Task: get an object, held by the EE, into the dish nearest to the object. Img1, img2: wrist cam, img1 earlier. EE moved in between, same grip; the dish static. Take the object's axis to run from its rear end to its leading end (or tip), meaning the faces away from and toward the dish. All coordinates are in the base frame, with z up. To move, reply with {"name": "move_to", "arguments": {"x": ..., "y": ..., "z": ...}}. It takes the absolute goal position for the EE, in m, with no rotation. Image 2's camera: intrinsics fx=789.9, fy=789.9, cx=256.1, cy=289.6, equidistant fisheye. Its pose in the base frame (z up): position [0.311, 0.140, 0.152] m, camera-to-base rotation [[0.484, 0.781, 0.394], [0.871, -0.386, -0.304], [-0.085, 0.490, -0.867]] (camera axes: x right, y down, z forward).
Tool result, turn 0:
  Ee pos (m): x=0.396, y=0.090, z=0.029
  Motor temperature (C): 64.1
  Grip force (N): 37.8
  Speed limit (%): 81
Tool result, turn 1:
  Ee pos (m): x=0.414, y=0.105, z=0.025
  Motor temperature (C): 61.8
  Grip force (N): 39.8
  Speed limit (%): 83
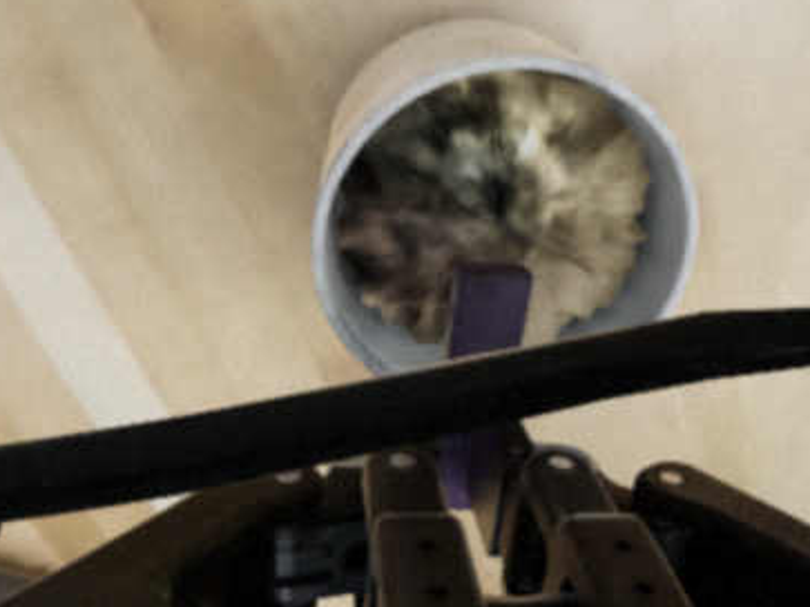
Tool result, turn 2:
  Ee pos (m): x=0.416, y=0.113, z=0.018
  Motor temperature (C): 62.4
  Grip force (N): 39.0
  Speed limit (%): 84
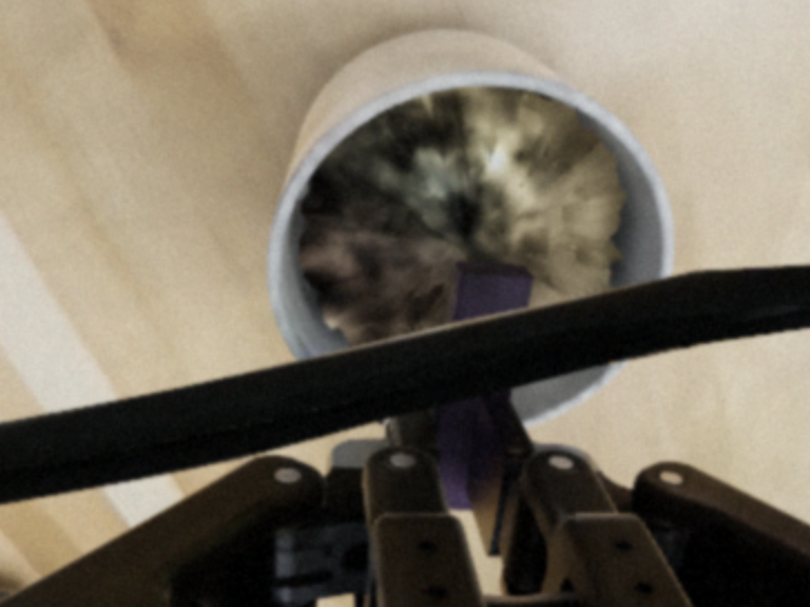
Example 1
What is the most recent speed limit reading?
84%
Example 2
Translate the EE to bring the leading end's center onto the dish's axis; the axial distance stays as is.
{"name": "move_to", "arguments": {"x": 0.396, "y": 0.123, "z": 0.018}}
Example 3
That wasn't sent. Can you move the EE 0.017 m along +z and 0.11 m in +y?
{"name": "move_to", "arguments": {"x": 0.416, "y": 0.223, "z": 0.035}}
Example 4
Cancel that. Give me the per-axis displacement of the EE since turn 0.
x=0.020, y=0.023, z=-0.011
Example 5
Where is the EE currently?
x=0.416, y=0.113, z=0.018
